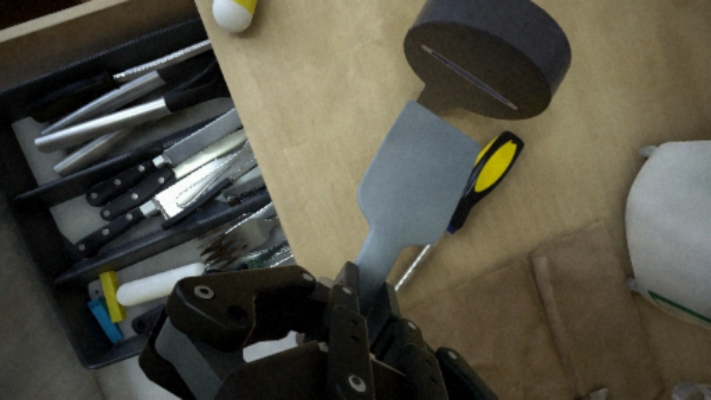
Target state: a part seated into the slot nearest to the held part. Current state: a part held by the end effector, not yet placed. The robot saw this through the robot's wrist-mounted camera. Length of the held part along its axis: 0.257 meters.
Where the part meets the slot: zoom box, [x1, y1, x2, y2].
[250, 0, 640, 390]
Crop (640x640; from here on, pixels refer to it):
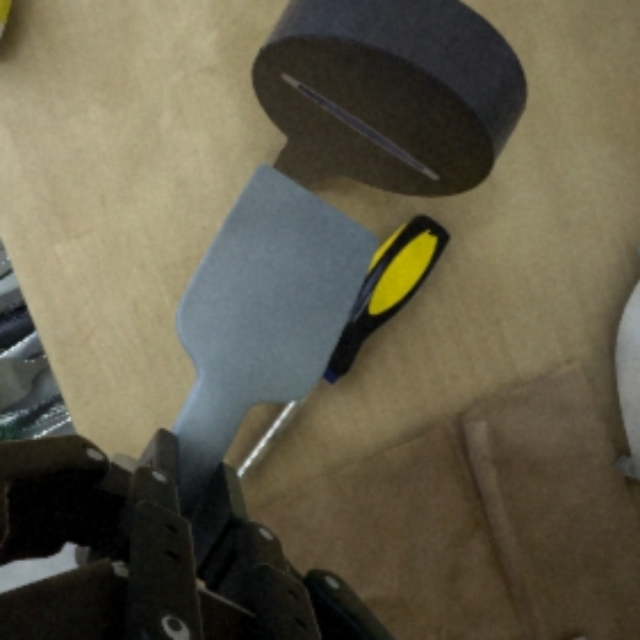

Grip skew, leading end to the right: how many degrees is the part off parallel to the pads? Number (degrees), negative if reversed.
0

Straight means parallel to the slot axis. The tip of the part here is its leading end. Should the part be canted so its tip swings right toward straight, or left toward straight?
Right

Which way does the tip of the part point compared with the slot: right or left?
Left

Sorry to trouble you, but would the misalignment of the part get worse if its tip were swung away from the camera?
Yes

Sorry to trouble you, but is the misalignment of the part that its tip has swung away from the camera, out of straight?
Yes
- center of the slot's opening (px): [361, 127]
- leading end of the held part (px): [322, 199]
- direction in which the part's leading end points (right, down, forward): [0.46, -0.86, 0.22]
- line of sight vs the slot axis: 63 degrees

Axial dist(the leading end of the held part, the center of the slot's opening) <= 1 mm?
no
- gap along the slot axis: 31 mm
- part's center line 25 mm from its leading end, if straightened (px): [289, 257]
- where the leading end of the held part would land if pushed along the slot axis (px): [362, 127]
